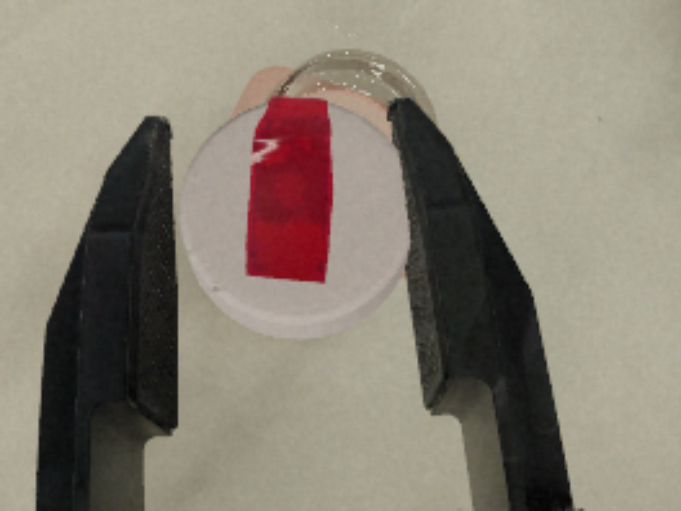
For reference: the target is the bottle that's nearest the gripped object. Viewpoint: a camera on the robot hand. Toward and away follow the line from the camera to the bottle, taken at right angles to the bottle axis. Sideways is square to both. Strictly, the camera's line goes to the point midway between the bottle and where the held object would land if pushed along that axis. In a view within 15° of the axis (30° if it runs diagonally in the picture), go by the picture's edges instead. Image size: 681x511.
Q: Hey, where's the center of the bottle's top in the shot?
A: (357, 124)
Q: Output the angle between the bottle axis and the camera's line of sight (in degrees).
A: 25.4 degrees
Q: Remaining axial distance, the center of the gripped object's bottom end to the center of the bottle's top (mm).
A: 10 mm
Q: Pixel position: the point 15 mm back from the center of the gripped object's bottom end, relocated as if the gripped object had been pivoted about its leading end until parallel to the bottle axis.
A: (312, 204)
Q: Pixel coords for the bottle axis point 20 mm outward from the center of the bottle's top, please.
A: (381, 83)
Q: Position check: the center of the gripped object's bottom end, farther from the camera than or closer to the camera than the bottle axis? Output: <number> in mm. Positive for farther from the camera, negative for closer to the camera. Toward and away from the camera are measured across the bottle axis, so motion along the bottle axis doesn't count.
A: -28
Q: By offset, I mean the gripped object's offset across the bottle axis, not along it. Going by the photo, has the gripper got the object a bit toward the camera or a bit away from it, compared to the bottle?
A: A bit toward the camera, 28 mm.
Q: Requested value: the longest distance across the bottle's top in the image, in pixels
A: 172 px
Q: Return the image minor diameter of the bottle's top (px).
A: 154 px
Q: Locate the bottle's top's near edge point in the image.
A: (315, 195)
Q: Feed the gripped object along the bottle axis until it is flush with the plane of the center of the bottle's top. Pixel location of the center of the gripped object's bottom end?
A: (291, 239)
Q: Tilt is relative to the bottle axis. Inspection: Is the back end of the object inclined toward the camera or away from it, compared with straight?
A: The back end is inclined 5.1° toward the camera.
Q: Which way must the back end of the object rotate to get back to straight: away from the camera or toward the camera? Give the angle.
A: Away from the camera, 5.1°
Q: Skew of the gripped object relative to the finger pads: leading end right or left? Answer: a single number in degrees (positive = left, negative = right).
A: 0.8
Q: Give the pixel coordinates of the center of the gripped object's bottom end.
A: (299, 226)
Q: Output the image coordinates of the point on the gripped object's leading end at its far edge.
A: (352, 133)
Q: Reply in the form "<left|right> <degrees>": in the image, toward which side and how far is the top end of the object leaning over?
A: left 8.5
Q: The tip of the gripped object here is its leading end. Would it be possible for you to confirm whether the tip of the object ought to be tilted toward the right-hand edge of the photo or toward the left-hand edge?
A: It ought to be tilted toward the left-hand edge.
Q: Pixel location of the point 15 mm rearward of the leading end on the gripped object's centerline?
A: (296, 204)
